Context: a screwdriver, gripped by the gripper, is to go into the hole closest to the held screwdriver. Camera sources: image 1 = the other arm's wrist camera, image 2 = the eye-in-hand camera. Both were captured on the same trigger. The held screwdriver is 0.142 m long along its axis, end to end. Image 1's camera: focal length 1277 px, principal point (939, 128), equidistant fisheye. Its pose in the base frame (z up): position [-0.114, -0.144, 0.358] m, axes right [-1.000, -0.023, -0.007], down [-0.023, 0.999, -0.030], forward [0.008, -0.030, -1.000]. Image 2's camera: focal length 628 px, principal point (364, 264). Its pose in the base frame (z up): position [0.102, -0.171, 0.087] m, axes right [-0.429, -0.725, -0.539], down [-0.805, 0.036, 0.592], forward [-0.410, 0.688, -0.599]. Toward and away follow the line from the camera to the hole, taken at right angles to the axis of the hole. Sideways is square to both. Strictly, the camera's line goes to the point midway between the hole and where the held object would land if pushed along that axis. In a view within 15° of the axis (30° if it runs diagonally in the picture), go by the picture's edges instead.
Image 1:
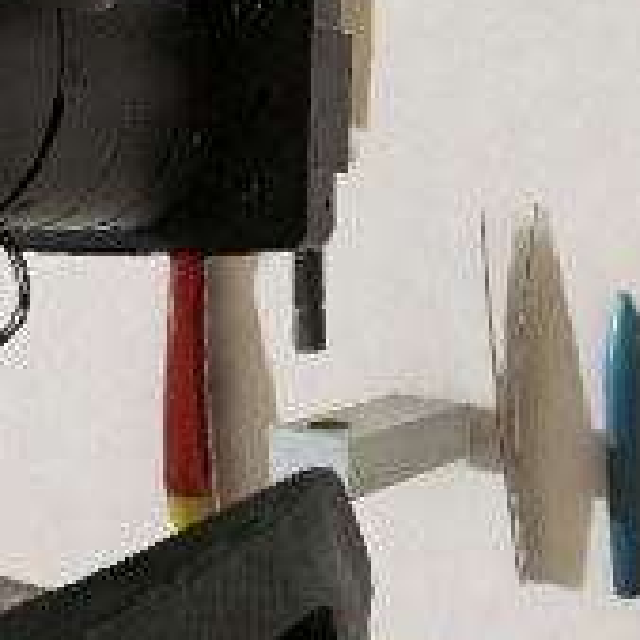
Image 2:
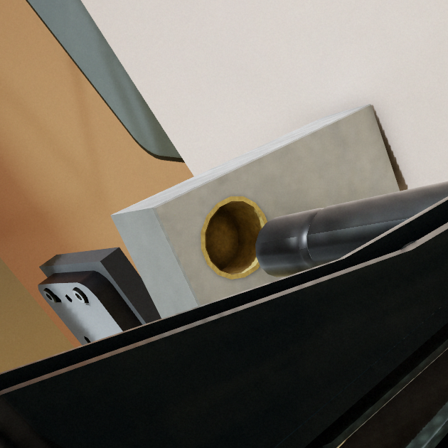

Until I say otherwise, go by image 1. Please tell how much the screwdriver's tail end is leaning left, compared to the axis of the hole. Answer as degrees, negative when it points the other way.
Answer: +2
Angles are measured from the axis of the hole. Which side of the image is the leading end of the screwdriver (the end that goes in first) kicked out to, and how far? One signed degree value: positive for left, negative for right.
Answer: -2°
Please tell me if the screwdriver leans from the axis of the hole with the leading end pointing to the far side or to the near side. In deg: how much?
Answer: Near side, 2°
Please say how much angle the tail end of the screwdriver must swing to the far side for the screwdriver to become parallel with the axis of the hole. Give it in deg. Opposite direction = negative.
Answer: -2
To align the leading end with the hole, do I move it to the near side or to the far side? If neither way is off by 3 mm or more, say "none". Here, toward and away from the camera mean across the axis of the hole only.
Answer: Far side
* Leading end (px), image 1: (309, 351)
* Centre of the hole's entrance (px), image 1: (330, 424)
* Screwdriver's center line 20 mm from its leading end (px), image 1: (307, 282)
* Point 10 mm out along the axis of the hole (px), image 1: (330, 391)
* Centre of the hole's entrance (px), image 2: (236, 237)
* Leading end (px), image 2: (276, 247)
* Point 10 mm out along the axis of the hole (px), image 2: (266, 235)
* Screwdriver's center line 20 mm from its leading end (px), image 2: (359, 235)
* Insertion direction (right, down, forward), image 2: [-0.73, 0.03, 0.68]
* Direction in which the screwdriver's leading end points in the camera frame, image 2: [-0.72, 0.08, 0.69]
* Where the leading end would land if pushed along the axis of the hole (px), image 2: (203, 253)
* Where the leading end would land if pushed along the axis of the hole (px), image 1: (311, 429)
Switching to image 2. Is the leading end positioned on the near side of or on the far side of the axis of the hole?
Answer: Near side
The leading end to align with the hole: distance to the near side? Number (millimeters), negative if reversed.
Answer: -8
